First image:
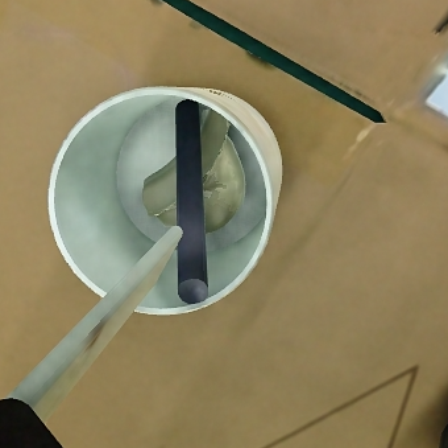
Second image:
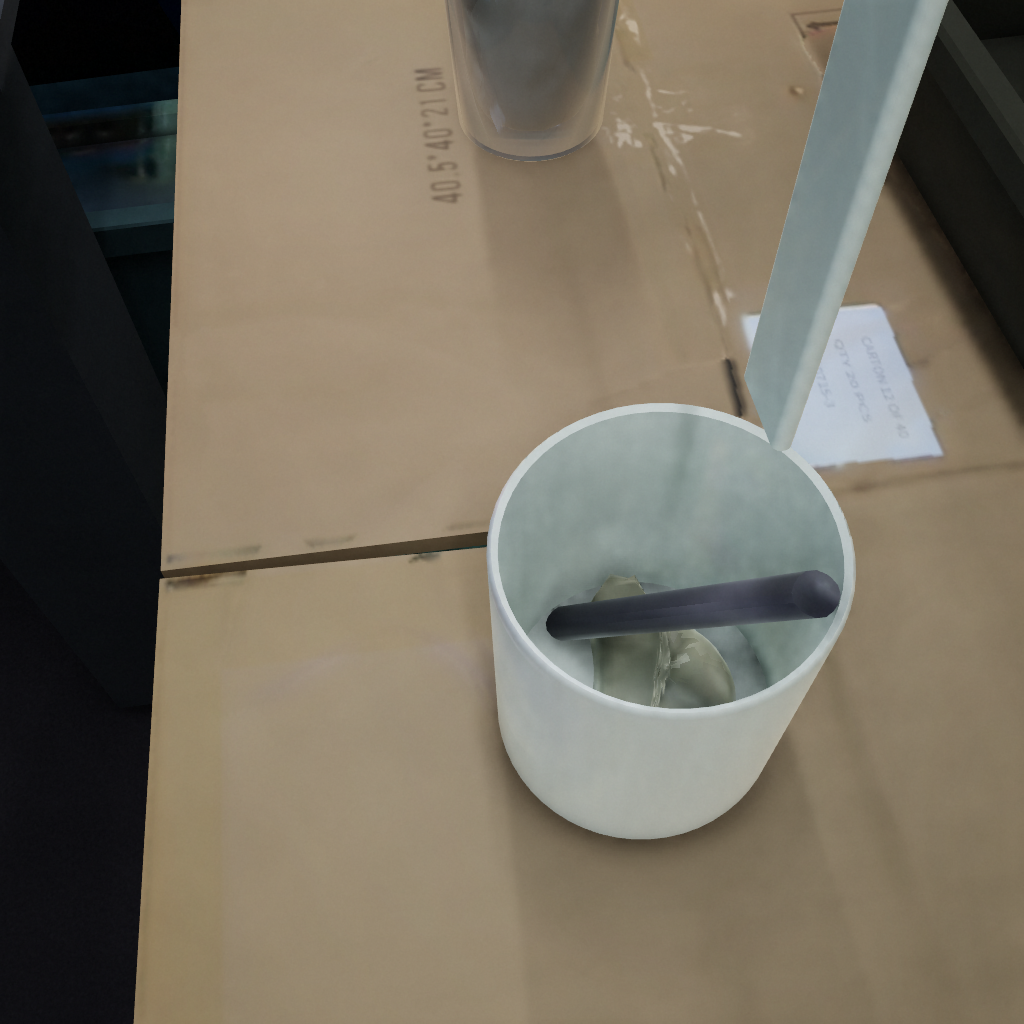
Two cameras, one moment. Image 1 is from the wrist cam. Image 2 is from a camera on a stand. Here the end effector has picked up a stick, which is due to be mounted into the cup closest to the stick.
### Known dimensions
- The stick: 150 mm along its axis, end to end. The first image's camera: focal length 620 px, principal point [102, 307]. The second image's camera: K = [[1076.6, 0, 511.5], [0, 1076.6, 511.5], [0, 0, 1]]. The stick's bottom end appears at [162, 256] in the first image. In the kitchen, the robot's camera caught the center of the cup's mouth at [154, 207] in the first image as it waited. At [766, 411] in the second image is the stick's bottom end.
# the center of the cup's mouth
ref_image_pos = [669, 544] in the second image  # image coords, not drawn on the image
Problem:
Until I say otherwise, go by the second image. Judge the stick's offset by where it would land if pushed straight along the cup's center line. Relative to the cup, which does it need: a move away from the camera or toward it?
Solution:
toward
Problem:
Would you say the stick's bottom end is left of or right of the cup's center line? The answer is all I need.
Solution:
Right
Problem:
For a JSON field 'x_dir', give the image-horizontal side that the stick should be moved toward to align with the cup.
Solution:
left
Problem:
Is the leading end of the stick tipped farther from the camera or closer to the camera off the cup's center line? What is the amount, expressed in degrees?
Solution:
0.7° farther
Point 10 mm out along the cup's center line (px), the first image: [147, 212]
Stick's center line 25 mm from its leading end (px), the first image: [140, 281]
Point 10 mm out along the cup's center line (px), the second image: [674, 520]
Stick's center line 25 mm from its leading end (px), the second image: [793, 321]
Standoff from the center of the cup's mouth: 44.2 mm
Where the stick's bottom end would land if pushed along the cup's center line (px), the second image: [729, 533]
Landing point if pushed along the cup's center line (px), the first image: [189, 225]
